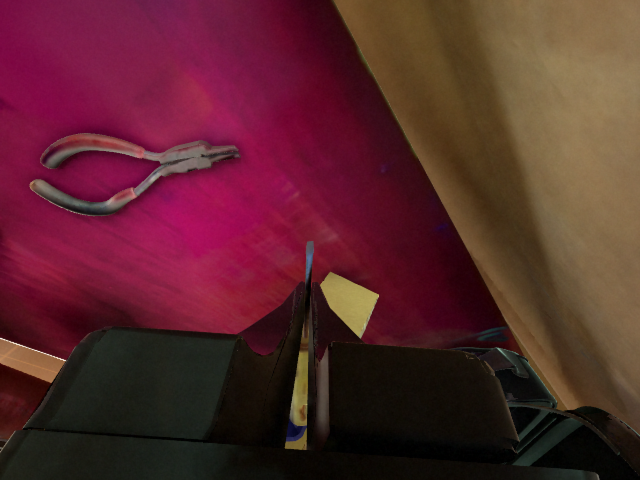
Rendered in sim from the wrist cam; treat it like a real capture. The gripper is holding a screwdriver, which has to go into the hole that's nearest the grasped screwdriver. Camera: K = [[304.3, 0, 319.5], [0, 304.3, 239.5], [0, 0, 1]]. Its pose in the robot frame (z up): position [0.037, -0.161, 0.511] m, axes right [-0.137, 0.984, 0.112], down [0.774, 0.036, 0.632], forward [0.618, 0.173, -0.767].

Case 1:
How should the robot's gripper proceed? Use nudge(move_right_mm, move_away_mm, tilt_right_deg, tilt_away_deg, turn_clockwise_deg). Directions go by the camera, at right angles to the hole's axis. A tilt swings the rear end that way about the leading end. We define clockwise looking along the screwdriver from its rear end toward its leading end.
nudge(-8.8, -2.9, 7, -9, 0)

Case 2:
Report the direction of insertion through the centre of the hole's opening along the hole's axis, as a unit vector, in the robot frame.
[1.00, -0.01, 0.00]

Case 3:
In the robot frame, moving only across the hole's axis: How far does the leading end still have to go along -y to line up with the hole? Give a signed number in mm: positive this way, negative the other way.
9

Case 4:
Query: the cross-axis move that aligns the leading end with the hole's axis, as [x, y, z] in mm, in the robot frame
[-0.1, -9.3, 0.3]
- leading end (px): (301, 413)
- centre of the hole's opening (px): (286, 415)
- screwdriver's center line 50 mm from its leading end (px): (304, 358)
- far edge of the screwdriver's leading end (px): (304, 400)
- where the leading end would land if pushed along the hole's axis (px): (301, 414)
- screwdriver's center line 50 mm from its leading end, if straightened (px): (312, 373)
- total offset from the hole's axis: 9 mm
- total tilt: 11 degrees
